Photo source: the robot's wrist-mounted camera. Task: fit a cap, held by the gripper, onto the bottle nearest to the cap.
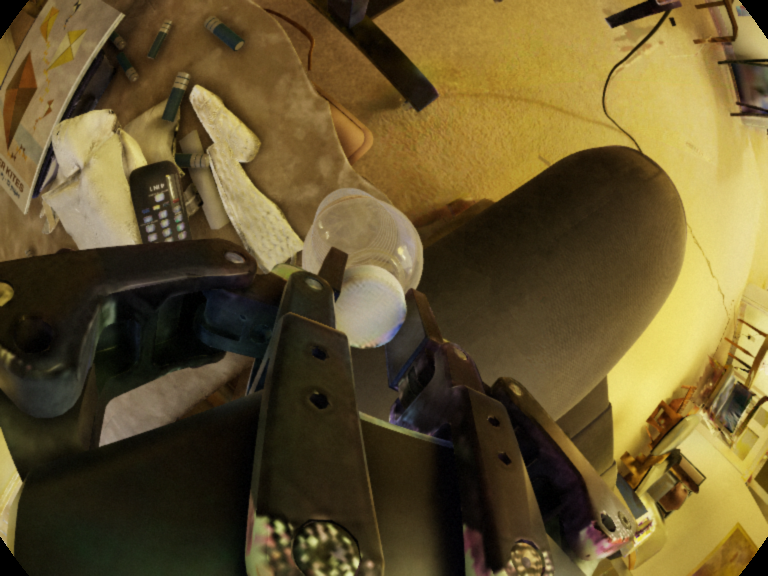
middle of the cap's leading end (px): (365, 301)
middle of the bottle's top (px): (375, 292)
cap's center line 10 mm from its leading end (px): (365, 314)
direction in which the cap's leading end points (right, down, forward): [-0.05, -0.38, 0.92]
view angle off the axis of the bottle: 24°
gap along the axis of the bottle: 0.0097 m
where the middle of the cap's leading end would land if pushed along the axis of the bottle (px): (362, 292)
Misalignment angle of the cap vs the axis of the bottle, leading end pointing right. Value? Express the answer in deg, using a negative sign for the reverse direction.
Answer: +6
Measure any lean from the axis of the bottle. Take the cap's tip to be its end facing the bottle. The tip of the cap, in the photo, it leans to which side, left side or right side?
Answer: right
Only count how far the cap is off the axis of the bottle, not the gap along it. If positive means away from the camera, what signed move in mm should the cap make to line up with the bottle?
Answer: +1.7 mm
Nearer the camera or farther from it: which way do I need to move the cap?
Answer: Farther from it.
